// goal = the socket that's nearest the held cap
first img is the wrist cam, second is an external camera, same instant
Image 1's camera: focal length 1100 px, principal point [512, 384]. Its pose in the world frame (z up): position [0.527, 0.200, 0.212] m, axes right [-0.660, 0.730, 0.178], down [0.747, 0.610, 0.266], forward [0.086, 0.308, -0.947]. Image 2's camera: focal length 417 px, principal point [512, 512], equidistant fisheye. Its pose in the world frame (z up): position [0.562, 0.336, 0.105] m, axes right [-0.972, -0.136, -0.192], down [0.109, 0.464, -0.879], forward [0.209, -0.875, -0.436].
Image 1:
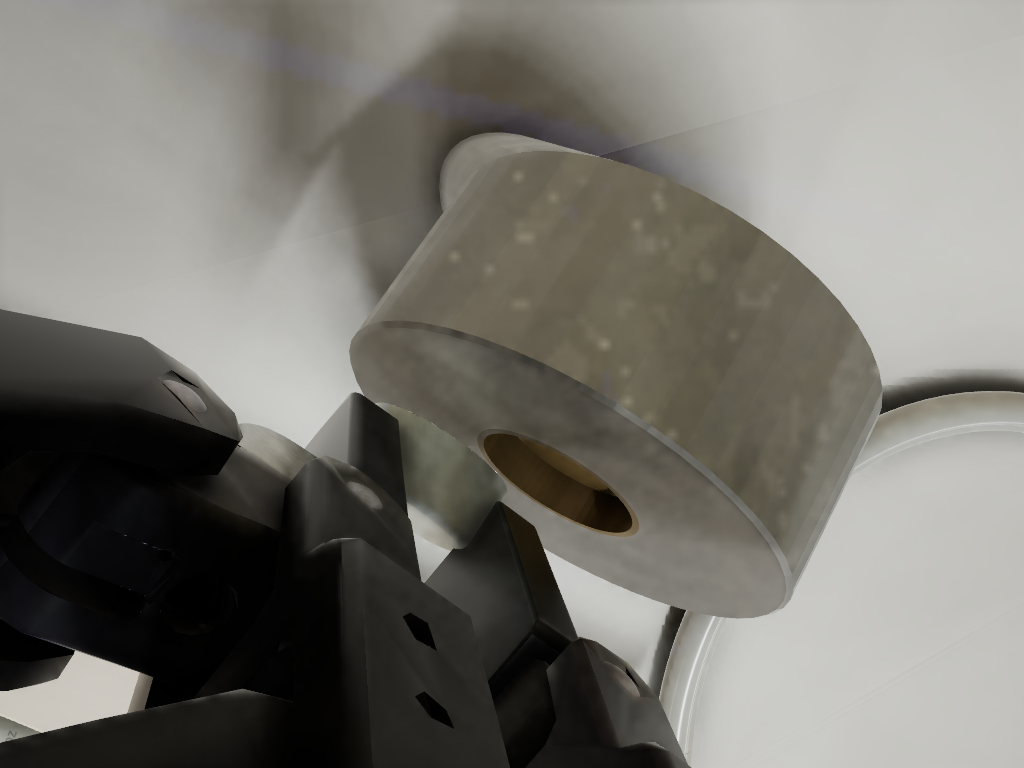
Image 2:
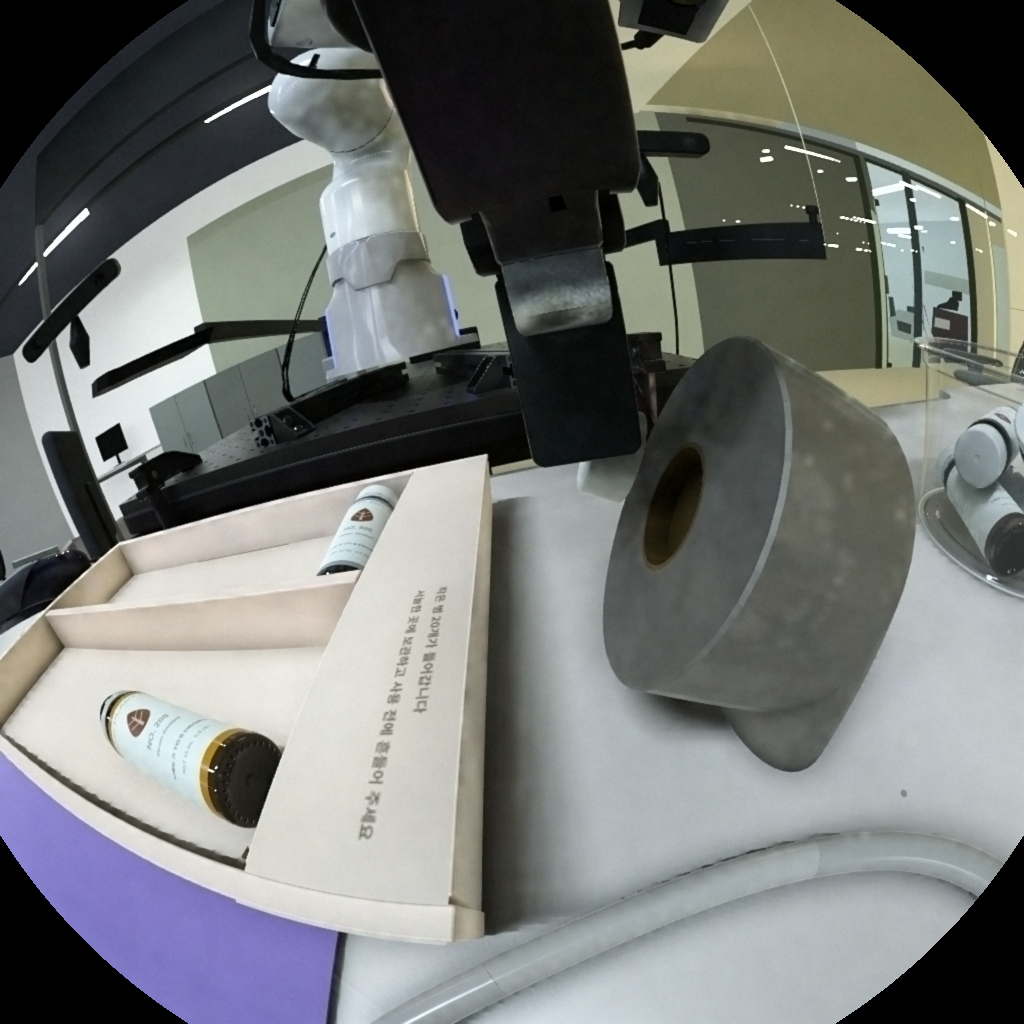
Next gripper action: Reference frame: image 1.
Tilt the held cap's back end 3° towards the camera, pivoting on its leading end. Move the held cap 16.5 mm right and 7.3 mm away from the camera. Then slide it straight in.
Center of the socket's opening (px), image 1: [556, 484]
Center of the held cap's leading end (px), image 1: [440, 449]
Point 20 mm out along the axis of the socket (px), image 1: [485, 602]
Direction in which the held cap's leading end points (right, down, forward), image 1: [0.53, -0.80, 0.30]
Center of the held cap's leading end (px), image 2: [630, 457]
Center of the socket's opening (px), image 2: [670, 505]
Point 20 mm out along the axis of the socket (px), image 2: [577, 472]
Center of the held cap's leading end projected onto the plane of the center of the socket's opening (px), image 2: [656, 467]
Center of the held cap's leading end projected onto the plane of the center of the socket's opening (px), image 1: [466, 409]
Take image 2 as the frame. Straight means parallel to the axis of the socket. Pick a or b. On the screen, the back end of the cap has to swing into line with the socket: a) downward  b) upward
b
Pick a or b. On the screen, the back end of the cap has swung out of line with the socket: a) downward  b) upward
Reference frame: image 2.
a
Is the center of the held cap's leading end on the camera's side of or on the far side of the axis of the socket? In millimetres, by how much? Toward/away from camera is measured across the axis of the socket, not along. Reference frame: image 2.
Far side, 16.8 mm
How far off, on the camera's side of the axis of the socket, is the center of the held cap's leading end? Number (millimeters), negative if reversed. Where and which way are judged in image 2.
-16.8
